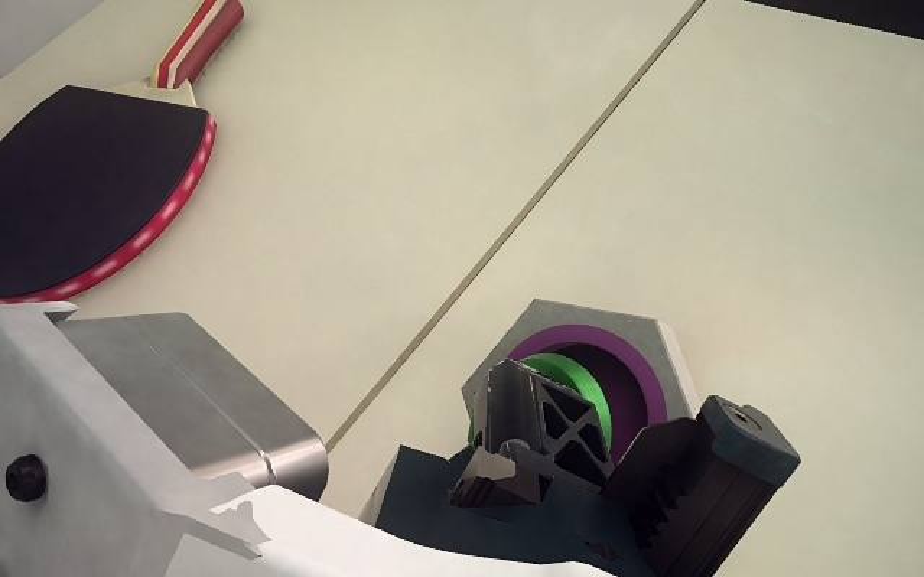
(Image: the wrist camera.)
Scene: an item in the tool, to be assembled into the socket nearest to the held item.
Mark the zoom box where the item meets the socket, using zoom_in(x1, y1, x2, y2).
zoom_in(420, 277, 720, 577)
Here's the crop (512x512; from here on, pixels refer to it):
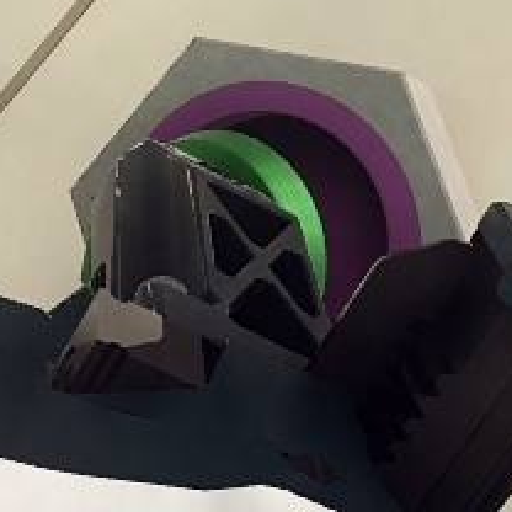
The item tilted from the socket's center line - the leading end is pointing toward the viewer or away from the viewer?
toward
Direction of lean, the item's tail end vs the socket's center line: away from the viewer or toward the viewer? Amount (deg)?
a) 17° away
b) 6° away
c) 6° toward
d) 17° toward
a
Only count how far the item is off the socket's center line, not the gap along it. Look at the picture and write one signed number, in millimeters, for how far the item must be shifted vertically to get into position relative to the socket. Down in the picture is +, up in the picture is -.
-2.3 mm
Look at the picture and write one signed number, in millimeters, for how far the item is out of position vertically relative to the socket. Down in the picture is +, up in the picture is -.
+2.3 mm
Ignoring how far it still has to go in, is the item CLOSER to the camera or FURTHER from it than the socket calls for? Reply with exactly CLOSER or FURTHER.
FURTHER
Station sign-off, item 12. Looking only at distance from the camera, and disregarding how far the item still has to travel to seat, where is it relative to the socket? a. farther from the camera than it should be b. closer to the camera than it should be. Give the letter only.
a
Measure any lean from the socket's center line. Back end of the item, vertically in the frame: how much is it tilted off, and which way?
4°, up
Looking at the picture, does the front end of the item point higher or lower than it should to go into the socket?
lower
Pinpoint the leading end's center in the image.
(216, 256)
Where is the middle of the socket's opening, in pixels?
(259, 236)
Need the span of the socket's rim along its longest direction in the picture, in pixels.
258
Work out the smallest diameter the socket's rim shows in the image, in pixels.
243
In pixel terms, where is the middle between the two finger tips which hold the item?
(145, 221)
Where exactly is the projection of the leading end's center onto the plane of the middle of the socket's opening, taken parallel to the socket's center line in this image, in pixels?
(233, 254)
